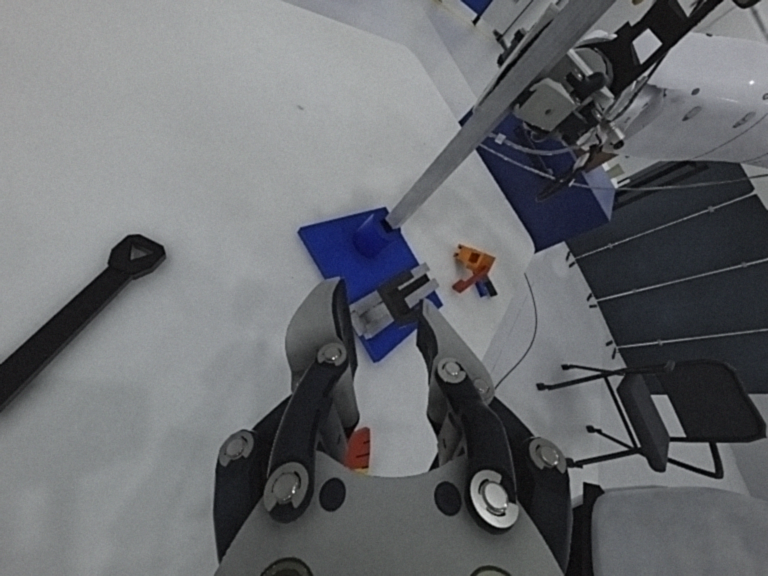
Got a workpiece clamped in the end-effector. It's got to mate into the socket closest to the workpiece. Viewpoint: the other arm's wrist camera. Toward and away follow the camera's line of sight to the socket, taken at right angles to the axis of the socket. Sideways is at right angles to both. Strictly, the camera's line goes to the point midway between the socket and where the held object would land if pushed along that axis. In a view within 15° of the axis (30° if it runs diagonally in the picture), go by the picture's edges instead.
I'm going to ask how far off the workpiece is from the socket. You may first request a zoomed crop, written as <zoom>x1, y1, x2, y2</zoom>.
<zoom>340, 180, 440, 280</zoom>
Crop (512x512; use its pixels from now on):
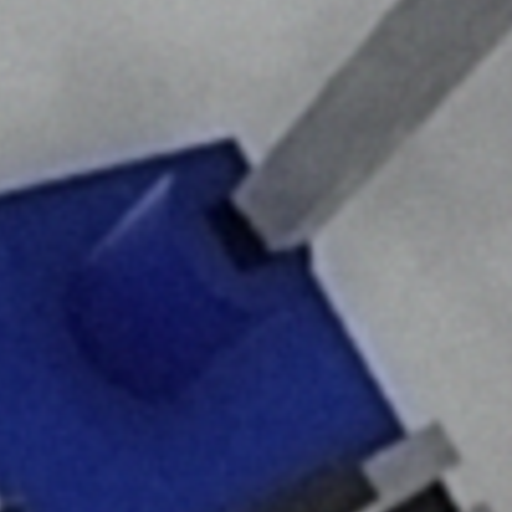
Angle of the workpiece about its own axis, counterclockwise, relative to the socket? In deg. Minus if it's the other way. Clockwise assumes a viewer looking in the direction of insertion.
2
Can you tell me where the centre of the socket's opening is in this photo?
[244, 231]
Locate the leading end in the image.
[272, 218]
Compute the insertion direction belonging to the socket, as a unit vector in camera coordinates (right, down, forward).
[-0.58, 0.34, 0.74]
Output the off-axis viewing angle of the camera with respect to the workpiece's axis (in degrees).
56
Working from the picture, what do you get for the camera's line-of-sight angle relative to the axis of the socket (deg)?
51
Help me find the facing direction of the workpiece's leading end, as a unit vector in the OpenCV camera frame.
[-0.54, 0.44, 0.72]
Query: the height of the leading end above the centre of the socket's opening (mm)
7.6
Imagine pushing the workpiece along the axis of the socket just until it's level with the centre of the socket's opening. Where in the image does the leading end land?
[248, 238]
